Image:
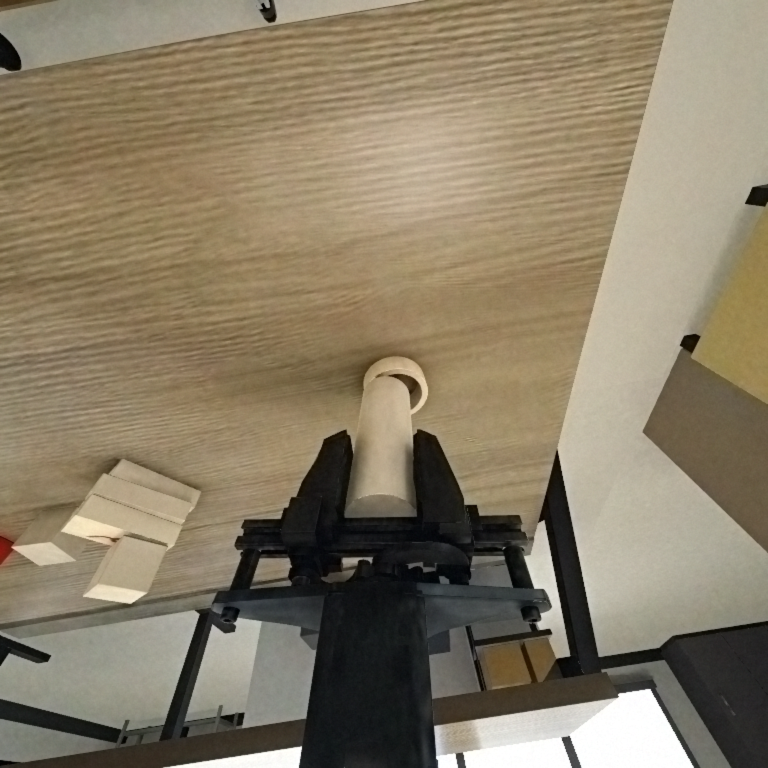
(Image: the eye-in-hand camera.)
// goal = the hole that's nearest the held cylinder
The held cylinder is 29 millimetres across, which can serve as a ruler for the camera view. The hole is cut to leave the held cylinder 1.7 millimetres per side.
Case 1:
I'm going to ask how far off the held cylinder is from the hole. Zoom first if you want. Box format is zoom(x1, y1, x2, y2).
zoom(230, 290, 480, 540)
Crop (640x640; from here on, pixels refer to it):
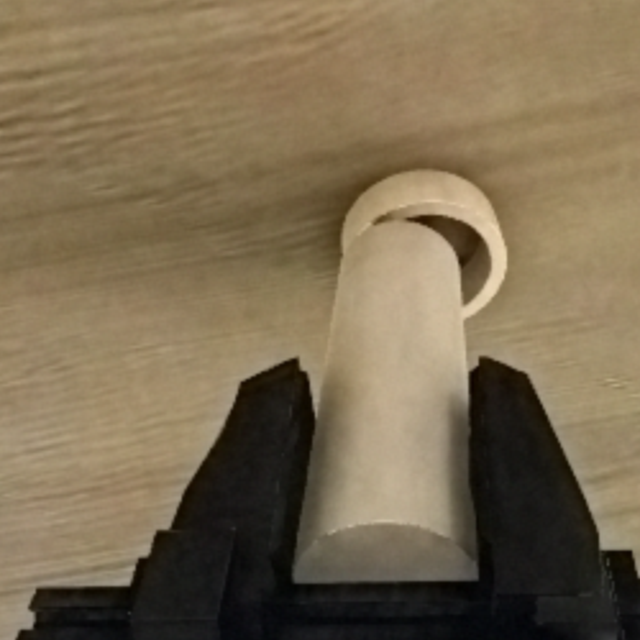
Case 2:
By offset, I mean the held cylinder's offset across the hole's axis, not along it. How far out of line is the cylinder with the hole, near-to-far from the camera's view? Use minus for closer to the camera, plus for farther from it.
-3 mm
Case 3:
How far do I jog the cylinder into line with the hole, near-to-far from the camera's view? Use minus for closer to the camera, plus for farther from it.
+3 mm
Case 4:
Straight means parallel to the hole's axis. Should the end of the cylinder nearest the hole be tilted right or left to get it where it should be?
left
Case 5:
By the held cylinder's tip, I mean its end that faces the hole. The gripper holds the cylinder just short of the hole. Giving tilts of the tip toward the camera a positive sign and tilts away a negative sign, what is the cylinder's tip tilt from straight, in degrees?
-7°
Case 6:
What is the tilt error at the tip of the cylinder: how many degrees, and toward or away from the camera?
7° away from the camera
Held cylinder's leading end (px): [399, 272]
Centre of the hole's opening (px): [425, 269]
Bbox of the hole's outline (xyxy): [360, 215, 489, 318]
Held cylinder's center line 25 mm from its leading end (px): [397, 333]
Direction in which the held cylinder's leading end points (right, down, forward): [0.03, -0.49, 0.87]
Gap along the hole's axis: 0.3 cm
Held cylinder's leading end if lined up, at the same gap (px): [427, 277]
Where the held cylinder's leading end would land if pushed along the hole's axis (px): [398, 265]
